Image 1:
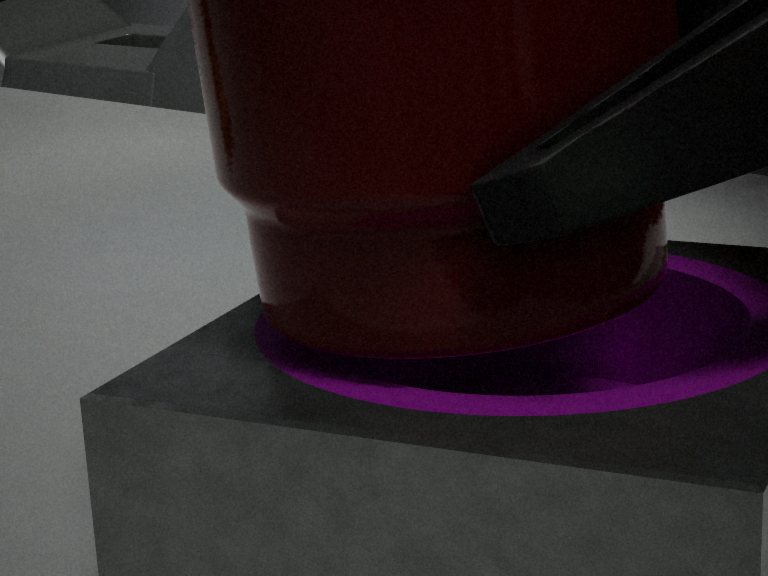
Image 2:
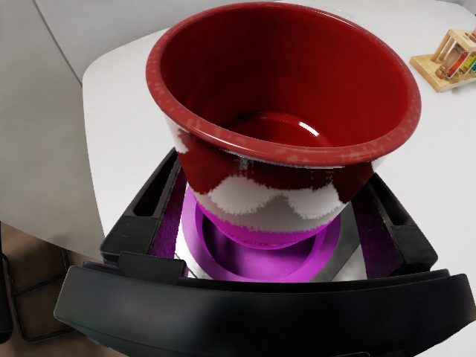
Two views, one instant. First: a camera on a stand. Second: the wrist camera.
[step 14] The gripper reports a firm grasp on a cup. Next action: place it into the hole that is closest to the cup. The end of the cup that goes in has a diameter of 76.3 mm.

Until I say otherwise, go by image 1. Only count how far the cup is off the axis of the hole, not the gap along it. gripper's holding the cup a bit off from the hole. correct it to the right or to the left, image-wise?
to the right

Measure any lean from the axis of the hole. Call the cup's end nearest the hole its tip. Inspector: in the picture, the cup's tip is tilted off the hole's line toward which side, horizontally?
Right

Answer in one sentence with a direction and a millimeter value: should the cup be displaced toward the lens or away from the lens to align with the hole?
It should be displaced 2.8 mm away from the lens.

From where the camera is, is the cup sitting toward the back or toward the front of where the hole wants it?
front
